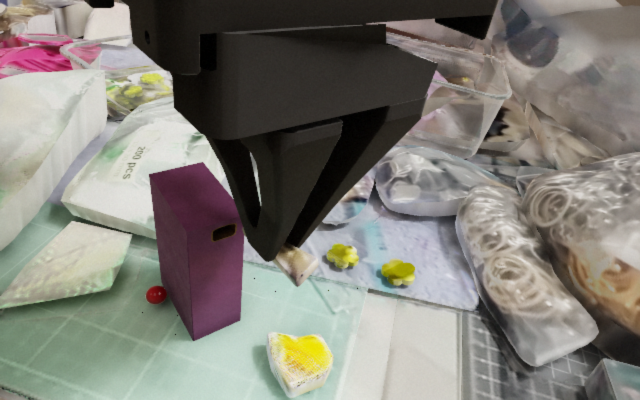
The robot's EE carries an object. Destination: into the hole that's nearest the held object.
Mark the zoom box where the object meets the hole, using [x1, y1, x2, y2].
[190, 180, 310, 300]
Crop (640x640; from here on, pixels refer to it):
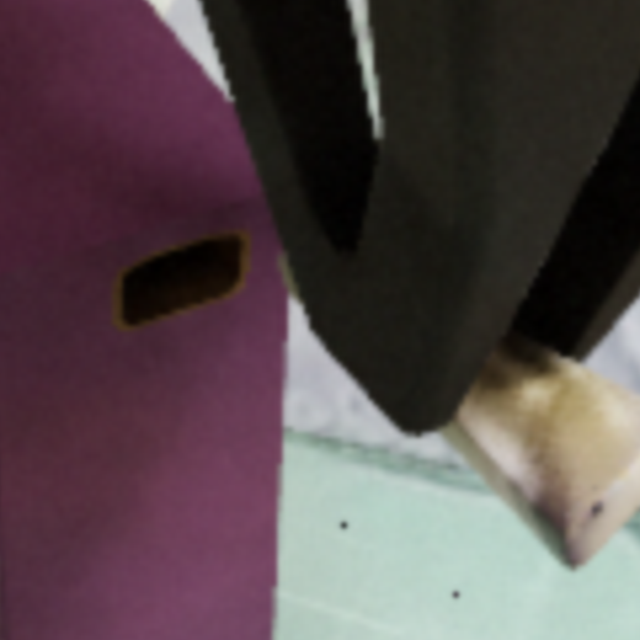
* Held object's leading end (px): [304, 254]
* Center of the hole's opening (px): [182, 278]
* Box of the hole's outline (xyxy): [121, 235, 242, 324]
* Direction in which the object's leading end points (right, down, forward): [-0.64, -0.35, 0.68]
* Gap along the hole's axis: 4.9 mm
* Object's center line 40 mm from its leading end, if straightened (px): [572, 590]
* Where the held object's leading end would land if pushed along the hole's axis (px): [275, 219]
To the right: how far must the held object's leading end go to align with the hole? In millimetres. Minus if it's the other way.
-8.8
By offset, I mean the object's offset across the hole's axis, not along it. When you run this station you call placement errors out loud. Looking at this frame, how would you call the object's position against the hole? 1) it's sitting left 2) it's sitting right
2
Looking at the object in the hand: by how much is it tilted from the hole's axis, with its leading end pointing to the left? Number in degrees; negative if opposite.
9.2
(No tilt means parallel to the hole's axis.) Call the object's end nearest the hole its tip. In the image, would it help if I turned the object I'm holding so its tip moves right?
Yes
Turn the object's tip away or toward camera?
toward
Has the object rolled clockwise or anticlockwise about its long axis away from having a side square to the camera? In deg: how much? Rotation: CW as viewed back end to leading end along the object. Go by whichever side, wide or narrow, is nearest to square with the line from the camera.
Clockwise, 26.7 deg
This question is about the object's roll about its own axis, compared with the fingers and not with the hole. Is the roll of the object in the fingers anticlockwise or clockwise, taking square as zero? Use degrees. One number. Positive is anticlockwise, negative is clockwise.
13.7
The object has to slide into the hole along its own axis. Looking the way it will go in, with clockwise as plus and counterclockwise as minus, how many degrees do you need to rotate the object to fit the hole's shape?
+12.8°
